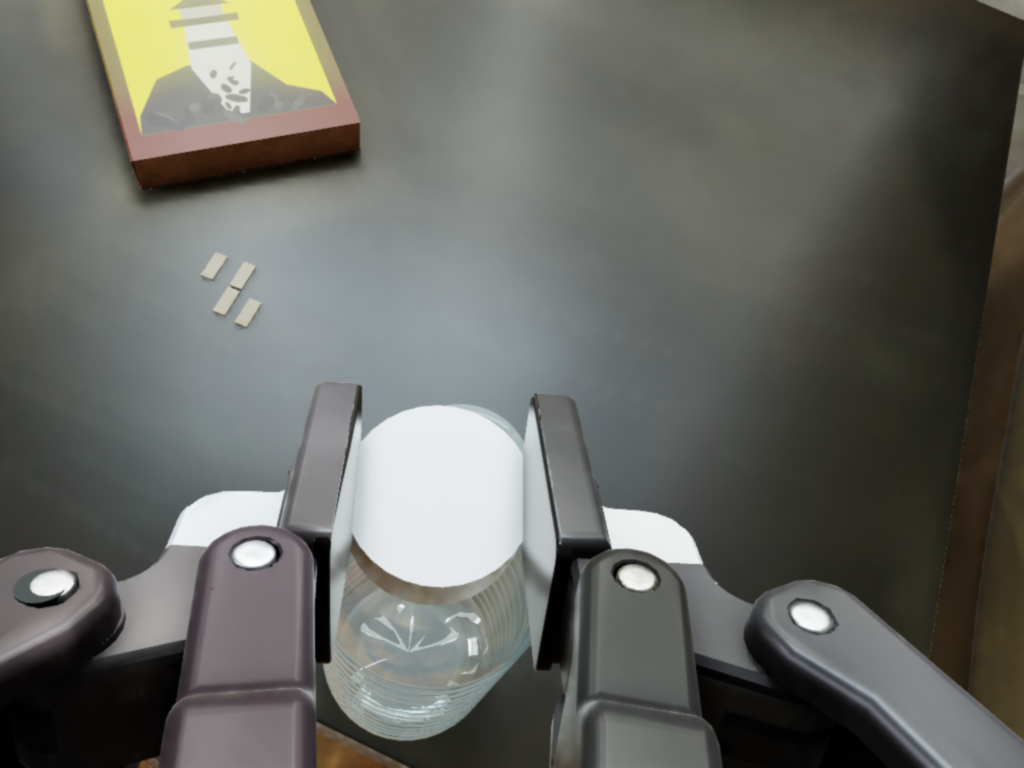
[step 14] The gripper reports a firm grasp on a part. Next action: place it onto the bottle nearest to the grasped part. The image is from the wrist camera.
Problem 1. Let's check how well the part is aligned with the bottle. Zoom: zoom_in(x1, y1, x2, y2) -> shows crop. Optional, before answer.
zoom_in(180, 210, 700, 730)
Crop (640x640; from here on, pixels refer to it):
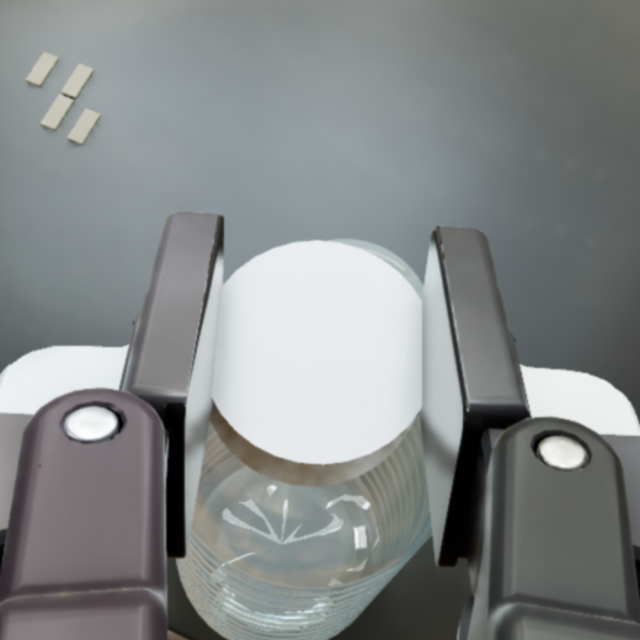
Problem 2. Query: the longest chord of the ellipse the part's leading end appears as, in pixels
218 px
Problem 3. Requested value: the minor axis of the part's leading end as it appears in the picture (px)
208 px
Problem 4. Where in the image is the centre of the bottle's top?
(348, 314)
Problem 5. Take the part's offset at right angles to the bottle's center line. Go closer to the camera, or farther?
Farther.
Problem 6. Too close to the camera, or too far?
Too close.
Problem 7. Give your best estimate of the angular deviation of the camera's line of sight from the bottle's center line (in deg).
23°
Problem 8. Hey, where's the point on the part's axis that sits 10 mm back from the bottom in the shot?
(318, 352)
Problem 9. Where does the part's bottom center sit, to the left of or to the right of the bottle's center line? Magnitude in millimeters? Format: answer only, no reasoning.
Left, 2.7 mm
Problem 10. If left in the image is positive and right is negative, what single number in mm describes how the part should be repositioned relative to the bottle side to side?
-2.7 mm
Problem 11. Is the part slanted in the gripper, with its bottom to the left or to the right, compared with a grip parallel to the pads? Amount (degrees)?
Left, 1°
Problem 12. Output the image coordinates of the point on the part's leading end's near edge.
(284, 483)
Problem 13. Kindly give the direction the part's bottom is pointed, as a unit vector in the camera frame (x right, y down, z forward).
[-0.15, 0.45, 0.88]
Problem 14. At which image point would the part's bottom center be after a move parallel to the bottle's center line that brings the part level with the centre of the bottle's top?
(308, 394)
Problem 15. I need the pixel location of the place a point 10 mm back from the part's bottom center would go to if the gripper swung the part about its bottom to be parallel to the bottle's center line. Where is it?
(318, 351)
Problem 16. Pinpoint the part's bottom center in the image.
(312, 376)
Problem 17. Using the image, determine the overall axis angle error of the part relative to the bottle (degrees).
1°
